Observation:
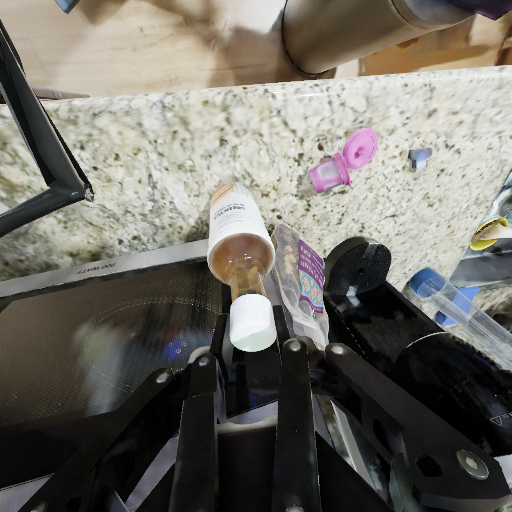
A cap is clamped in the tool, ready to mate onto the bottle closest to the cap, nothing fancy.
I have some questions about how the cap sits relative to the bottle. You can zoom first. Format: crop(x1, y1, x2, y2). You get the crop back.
crop(200, 260, 300, 360)
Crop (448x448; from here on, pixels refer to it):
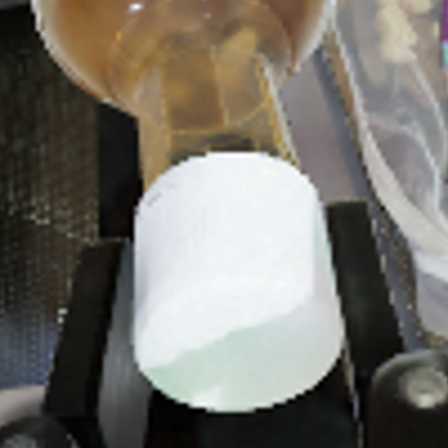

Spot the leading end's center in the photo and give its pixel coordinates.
(228, 220)

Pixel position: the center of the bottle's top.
(224, 185)

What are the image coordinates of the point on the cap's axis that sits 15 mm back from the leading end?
(232, 298)

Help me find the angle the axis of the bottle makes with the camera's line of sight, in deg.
46.2

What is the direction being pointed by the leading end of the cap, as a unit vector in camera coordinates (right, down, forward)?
[-0.06, -0.56, 0.82]

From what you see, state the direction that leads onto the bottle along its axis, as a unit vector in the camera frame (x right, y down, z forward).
[-0.16, -0.55, 0.82]

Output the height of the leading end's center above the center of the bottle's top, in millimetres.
3.9

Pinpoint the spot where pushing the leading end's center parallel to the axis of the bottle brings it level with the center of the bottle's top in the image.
(225, 202)

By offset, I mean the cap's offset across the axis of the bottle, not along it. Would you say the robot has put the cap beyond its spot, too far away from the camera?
Yes

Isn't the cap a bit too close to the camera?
No

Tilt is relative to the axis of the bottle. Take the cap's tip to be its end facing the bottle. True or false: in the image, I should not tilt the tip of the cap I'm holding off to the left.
False

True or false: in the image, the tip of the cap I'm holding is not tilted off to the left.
True

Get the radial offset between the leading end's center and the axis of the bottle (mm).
4.0
